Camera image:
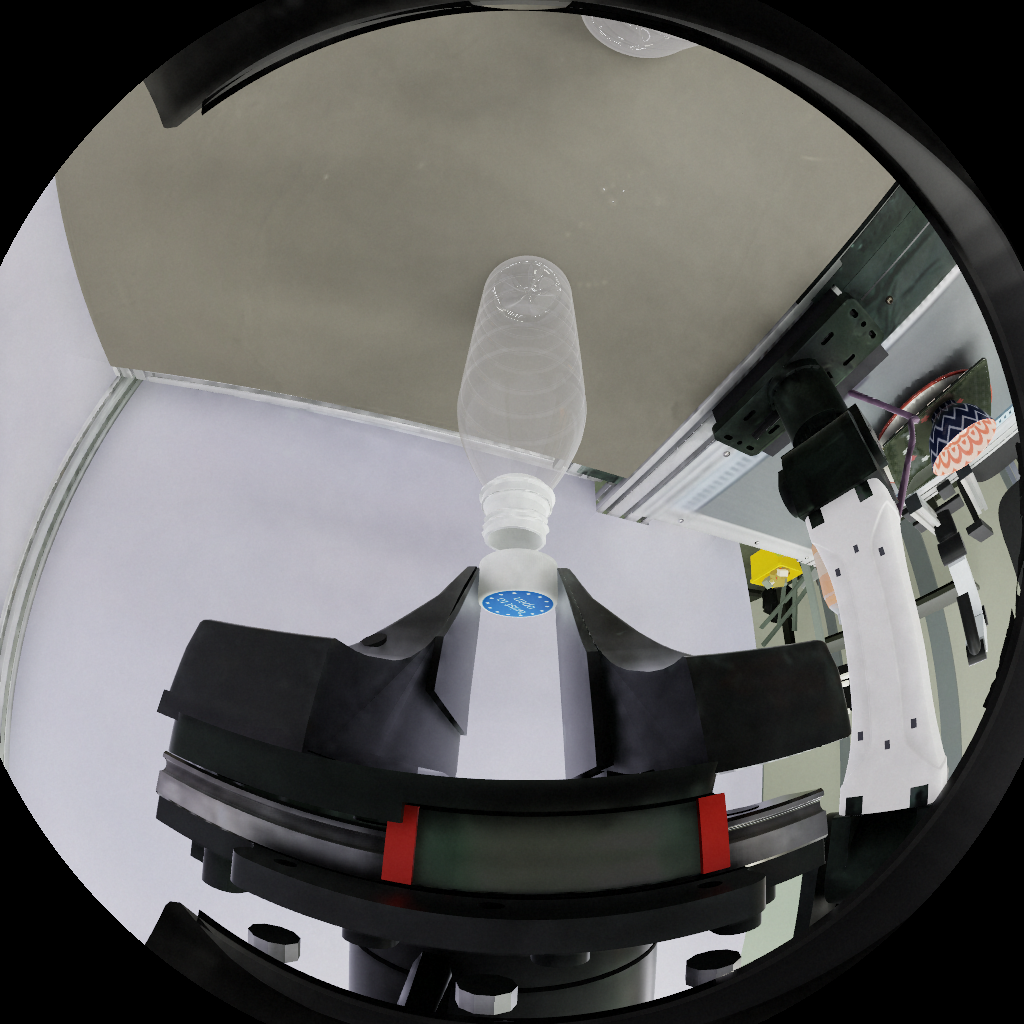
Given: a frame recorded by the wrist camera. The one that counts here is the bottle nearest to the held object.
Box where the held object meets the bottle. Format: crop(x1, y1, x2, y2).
crop(420, 470, 570, 620)
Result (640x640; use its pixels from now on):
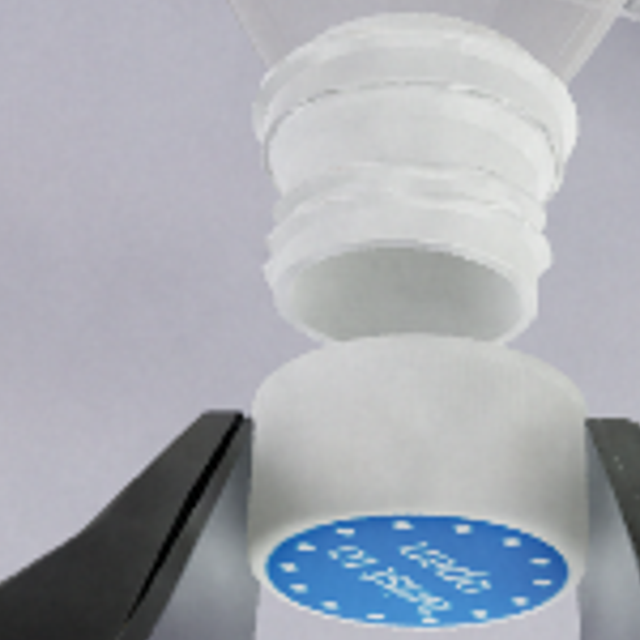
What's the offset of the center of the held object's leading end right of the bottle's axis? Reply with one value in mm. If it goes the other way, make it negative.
2
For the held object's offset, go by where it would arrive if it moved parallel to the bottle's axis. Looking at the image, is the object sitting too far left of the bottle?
No
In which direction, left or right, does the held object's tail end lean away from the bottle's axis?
right
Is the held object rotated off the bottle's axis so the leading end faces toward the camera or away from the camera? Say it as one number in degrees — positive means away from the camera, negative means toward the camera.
5
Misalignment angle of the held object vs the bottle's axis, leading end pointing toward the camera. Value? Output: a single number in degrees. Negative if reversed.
-5
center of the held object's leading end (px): x=420, y=417
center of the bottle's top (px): x=404, y=306
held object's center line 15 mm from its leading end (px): x=416, y=570
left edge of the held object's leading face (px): x=252, y=411
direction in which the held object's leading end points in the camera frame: [0.03, -0.81, 0.58]
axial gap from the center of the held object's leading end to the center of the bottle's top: 11 mm
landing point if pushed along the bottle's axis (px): x=425, y=308
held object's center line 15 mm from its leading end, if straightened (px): x=411, y=574
